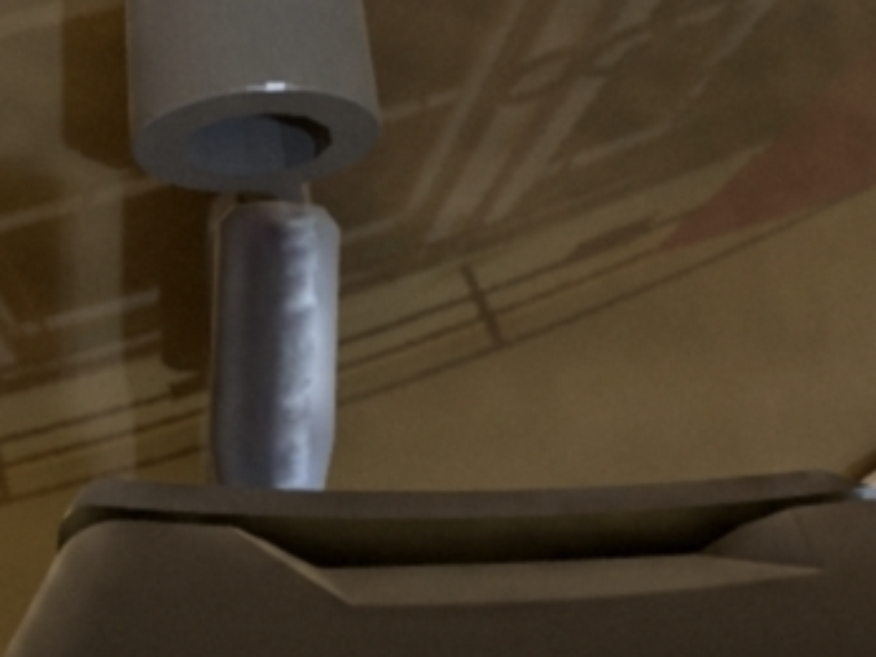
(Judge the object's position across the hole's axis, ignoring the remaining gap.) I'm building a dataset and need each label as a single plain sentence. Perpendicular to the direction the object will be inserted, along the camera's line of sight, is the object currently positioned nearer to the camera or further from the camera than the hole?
It is positioned further from the camera.
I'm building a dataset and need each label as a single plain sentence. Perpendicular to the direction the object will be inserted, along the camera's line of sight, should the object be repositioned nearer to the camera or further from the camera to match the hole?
It should be repositioned nearer to the camera.
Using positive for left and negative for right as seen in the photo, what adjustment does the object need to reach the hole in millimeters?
+2.1 mm
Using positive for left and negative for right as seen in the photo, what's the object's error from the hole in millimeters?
-2.1 mm
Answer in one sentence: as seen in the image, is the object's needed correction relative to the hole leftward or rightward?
Its needed correction is leftward.
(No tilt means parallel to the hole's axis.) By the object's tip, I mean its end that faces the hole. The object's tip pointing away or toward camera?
toward
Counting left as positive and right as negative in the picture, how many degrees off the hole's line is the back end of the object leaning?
6.5°
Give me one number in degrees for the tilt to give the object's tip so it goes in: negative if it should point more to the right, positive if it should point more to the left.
+6.5°
